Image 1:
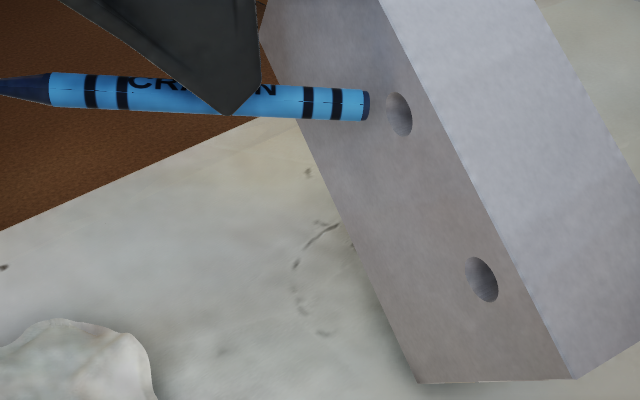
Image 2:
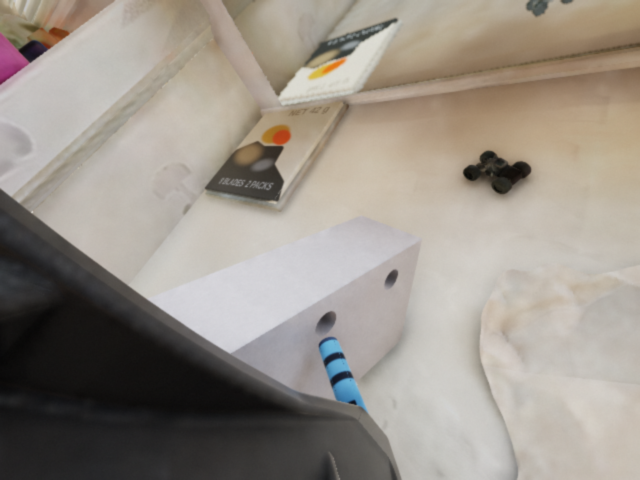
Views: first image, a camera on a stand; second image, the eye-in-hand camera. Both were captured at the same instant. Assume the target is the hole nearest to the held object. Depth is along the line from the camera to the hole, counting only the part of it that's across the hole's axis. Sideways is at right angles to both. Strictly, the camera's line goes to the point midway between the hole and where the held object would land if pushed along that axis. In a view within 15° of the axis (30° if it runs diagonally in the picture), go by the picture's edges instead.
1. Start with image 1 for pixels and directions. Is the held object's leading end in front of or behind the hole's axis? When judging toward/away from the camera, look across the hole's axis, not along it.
Behind
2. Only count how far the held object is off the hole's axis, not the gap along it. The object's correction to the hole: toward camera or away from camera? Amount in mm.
Toward camera, 2.8 mm.
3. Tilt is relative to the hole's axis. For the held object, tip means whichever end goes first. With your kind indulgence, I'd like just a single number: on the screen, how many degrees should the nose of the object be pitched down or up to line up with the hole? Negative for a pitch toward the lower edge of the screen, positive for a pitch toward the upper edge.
+20°
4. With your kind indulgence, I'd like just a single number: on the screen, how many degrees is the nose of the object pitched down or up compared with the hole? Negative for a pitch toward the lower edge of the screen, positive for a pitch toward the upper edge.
-20°
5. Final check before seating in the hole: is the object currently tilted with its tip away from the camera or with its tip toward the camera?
It is tilted with its tip 15° toward the camera.
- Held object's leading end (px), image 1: (367, 105)
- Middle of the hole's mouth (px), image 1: (398, 114)
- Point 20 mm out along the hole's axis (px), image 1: (329, 137)
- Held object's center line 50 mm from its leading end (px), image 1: (160, 95)
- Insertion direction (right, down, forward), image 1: [0.87, -0.33, 0.36]
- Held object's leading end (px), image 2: (327, 342)
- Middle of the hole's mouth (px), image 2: (326, 323)
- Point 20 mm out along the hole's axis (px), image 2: (365, 355)
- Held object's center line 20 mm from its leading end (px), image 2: (347, 396)
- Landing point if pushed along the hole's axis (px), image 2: (316, 332)
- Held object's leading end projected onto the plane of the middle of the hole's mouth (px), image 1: (387, 99)
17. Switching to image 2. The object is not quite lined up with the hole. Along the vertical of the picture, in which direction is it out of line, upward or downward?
Downward
